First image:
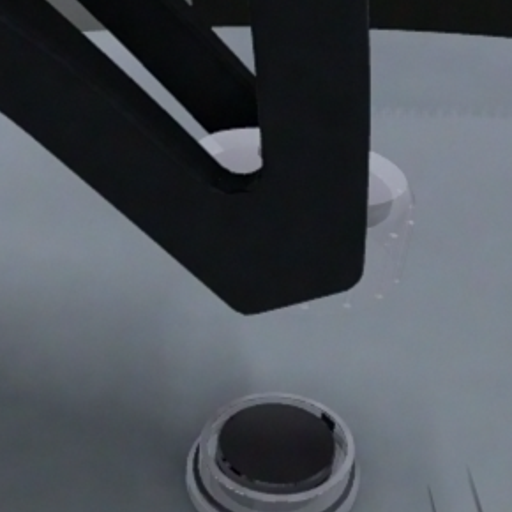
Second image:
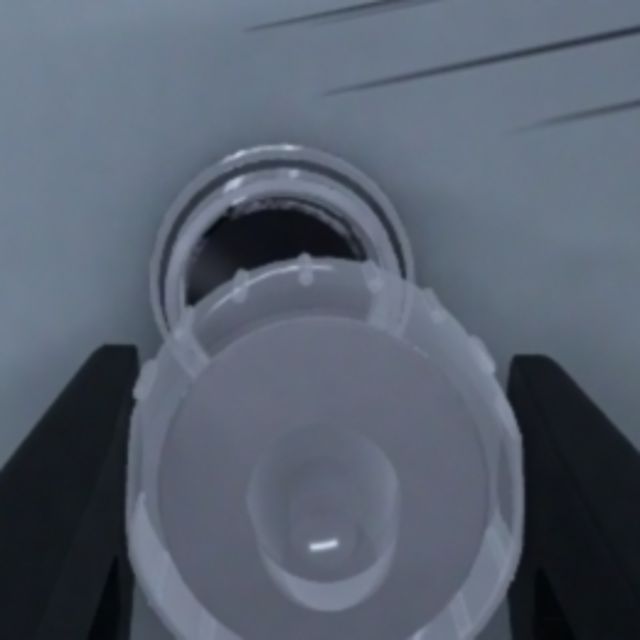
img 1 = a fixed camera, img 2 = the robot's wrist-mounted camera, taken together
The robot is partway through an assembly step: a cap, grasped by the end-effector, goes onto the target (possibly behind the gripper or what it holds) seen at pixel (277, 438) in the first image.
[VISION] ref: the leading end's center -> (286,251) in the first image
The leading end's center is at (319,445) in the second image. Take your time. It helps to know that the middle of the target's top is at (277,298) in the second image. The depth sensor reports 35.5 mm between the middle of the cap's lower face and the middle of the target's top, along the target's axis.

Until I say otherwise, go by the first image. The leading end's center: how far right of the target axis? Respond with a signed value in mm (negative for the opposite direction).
-1
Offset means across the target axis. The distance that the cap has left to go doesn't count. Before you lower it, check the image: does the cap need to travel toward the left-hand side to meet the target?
No
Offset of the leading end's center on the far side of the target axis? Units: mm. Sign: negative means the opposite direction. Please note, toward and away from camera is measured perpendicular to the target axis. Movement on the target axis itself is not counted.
-3
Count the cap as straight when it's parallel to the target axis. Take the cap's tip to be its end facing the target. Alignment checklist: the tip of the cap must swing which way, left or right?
right
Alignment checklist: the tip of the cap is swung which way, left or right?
left
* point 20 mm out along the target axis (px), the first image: (289,339)
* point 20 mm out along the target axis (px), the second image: (281,363)
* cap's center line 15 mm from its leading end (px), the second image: (325,513)
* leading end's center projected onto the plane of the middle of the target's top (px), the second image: (301,309)
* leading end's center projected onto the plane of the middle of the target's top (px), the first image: (266,448)
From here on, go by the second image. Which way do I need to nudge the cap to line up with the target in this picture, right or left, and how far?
Left, 3 mm
